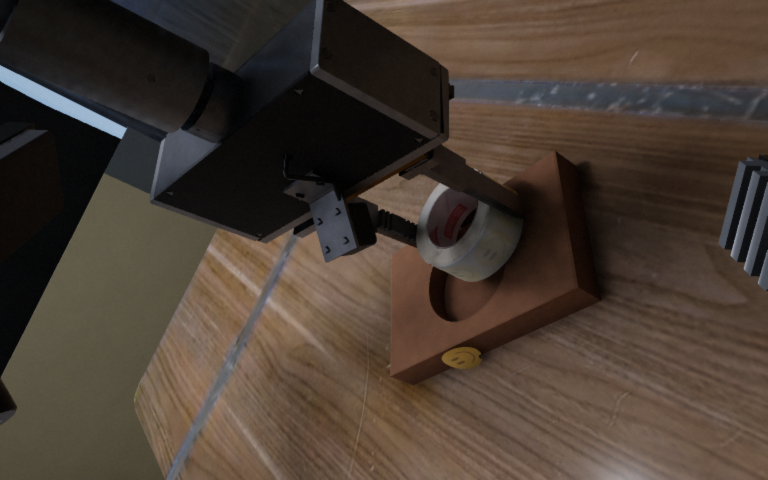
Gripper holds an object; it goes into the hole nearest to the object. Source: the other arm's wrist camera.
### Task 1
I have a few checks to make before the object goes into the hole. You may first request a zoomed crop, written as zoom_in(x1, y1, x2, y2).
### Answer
zoom_in(360, 60, 660, 360)
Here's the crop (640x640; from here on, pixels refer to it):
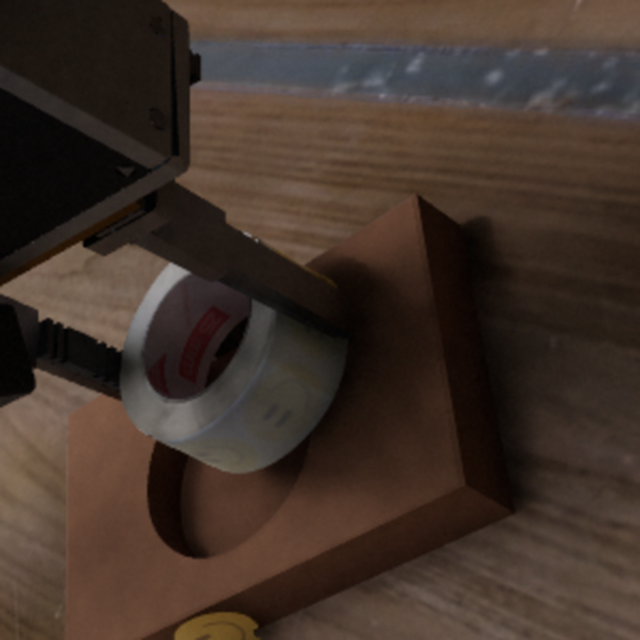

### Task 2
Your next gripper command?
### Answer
Move the object 26 mm toward the bottom of the picture. Then slide it straight in.
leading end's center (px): (265, 370)
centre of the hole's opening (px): (227, 448)
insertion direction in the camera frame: [0.76, 0.39, 0.53]
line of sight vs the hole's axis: 51 degrees
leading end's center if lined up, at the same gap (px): (222, 445)
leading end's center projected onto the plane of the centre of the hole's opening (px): (270, 373)
